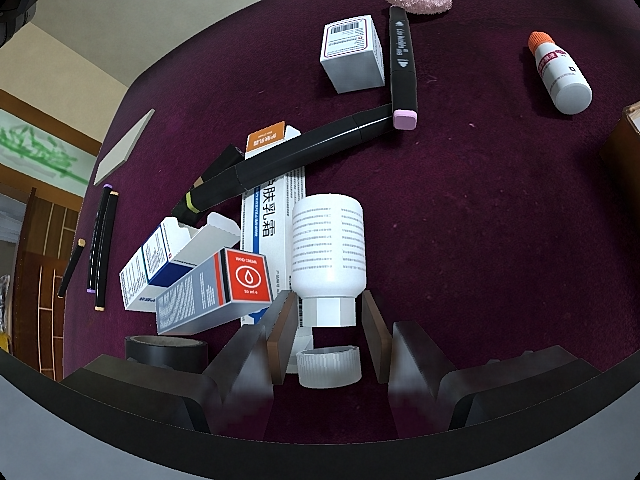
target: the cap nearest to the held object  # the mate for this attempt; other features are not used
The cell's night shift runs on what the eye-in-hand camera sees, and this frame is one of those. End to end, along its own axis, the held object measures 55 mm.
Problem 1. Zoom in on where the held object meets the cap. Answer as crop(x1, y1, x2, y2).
crop(200, 200, 420, 420)
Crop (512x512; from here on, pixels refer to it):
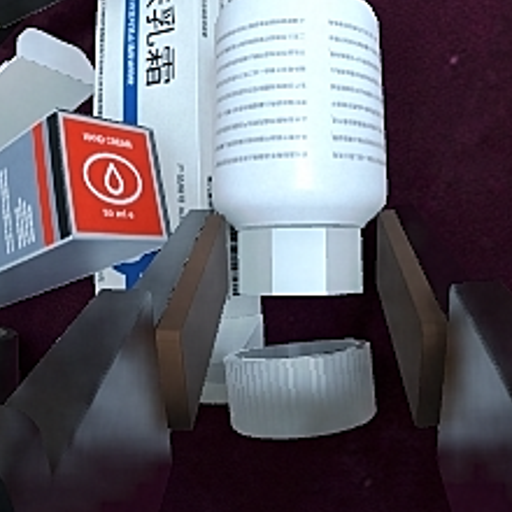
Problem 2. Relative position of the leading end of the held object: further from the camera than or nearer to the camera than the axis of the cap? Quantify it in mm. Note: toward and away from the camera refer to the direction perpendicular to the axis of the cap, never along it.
Hard to tell from this view: somewhere between 26.0 mm nearer and 6.0 mm nearer. A closer look or another angle would help.
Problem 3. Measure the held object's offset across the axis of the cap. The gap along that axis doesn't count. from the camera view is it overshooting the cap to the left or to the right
to the right
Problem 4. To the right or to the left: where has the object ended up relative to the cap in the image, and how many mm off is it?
To the right, 1.9 mm
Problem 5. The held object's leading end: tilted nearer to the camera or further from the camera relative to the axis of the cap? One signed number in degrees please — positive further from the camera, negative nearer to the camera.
1
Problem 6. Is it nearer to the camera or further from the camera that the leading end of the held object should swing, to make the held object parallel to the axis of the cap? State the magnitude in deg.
1° nearer
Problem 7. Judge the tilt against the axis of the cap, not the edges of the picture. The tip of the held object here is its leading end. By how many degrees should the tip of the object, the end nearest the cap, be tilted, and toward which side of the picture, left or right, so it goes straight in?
5° to the right
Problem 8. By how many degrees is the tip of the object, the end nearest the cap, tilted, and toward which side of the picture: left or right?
5° to the left
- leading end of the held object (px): [300, 293]
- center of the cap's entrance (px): [297, 349]
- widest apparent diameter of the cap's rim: 126 px
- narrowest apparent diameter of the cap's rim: 13 px
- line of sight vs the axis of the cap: 84°
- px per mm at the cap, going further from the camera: 0.5
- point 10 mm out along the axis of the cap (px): [292, 300]
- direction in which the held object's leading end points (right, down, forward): [0.01, 0.96, -0.28]
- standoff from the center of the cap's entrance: 11.6 mm
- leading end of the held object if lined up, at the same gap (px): [291, 293]
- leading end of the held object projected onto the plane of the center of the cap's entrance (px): [307, 353]
